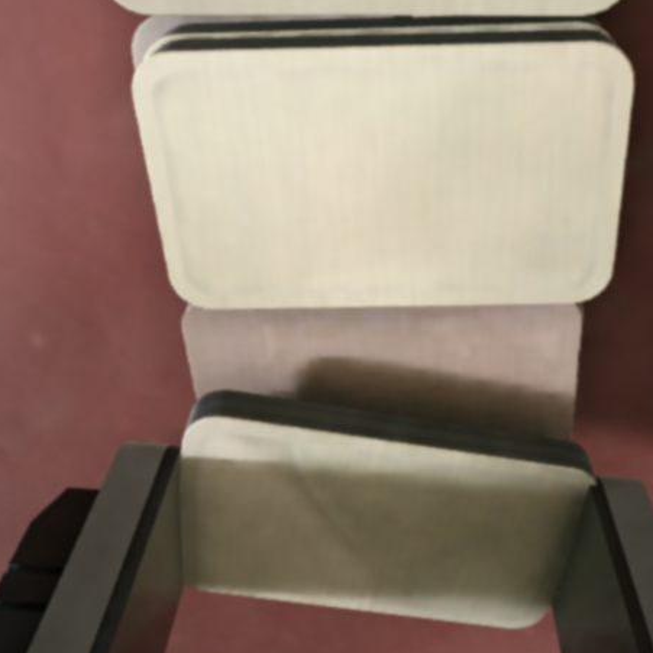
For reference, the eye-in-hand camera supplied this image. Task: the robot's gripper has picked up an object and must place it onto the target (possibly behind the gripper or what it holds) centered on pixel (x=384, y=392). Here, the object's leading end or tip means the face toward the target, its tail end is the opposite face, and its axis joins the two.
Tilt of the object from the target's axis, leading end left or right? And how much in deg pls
Left, 1 degree
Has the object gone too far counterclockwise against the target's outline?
No
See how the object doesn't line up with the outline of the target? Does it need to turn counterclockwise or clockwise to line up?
counterclockwise
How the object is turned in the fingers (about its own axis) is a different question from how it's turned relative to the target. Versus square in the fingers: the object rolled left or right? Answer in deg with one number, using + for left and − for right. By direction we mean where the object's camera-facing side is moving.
-6
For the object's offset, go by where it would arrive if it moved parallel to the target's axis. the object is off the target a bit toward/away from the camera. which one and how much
away, 11.4 mm
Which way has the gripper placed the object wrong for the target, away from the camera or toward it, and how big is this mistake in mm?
Away from the camera, 11.4 mm.
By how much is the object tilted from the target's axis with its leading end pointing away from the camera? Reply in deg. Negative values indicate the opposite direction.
0
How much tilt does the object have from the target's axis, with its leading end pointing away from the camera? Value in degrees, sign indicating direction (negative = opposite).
0
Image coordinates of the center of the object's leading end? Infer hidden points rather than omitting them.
(380, 502)
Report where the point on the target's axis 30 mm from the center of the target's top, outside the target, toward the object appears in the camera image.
(372, 602)
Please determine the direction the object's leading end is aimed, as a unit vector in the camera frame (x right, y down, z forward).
[-0.01, -0.49, 0.87]
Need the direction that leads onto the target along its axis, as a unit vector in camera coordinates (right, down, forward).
[0.01, -0.48, 0.87]
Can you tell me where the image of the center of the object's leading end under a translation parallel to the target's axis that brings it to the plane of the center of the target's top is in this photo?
(382, 460)
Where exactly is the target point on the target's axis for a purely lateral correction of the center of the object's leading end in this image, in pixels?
(382, 432)
